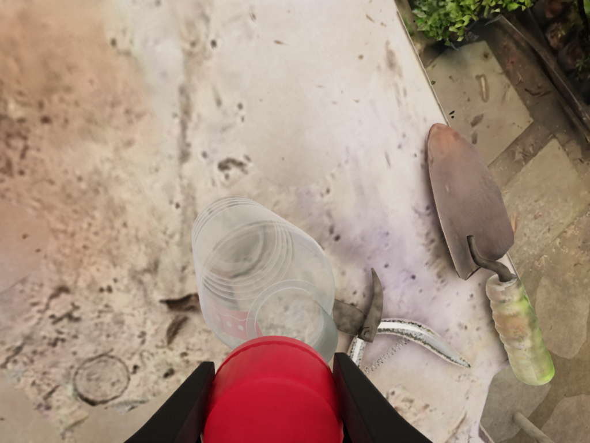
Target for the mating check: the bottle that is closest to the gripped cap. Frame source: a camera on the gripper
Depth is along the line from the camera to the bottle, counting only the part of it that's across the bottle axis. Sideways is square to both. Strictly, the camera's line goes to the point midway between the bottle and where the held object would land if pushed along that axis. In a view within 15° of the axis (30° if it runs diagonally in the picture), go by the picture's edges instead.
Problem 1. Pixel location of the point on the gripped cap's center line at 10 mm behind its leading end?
[273, 418]
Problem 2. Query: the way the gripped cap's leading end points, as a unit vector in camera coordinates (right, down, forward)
[-0.02, -0.17, 0.98]
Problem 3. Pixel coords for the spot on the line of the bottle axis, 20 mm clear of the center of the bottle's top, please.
[322, 372]
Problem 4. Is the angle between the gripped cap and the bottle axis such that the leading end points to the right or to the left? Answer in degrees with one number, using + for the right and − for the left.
13.0
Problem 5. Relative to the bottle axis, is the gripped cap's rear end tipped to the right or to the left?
Left
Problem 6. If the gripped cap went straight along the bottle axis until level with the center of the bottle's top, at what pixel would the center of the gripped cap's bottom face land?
[255, 344]
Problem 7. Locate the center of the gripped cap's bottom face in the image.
[274, 393]
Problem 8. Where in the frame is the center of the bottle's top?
[303, 342]
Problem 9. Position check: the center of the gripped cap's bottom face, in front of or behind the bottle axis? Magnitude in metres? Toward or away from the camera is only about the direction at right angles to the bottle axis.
0.0079 m in front
